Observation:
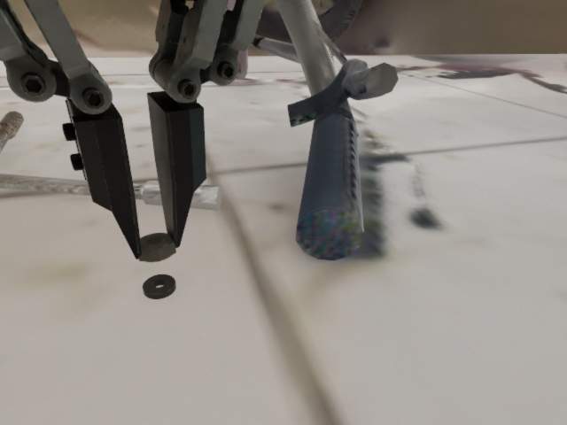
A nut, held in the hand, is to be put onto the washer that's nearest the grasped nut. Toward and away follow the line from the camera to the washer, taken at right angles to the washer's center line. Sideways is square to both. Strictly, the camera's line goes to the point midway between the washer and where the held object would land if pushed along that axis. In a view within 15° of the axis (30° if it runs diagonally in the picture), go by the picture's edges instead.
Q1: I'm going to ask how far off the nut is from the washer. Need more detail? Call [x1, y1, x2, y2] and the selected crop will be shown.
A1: [100, 230, 200, 330]
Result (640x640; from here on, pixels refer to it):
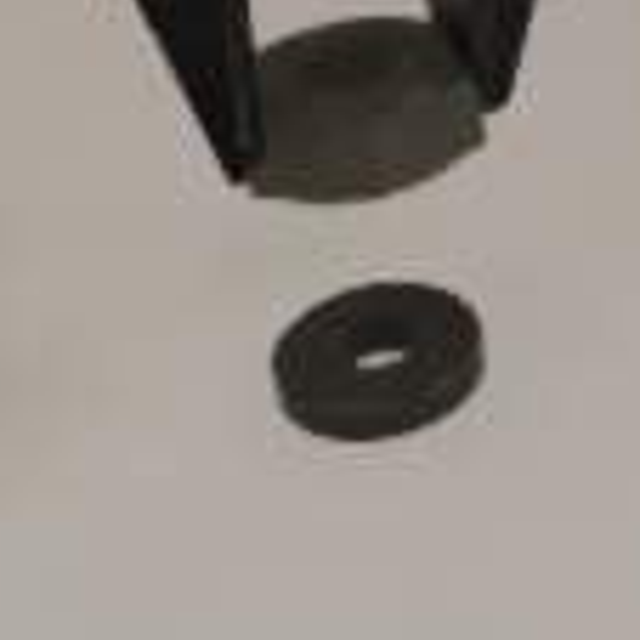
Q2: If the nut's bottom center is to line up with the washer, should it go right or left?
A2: left
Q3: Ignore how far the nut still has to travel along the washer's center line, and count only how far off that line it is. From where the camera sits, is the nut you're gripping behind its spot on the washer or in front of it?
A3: Behind
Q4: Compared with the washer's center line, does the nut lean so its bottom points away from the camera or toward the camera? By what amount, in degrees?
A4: toward, 7°
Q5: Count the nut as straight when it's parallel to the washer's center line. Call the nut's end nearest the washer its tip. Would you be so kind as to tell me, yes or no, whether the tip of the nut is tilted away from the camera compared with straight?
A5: No
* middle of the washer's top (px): [376, 340]
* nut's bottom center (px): [363, 154]
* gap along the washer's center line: 12 mm
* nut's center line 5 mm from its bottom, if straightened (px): [353, 87]
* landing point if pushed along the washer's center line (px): [387, 310]
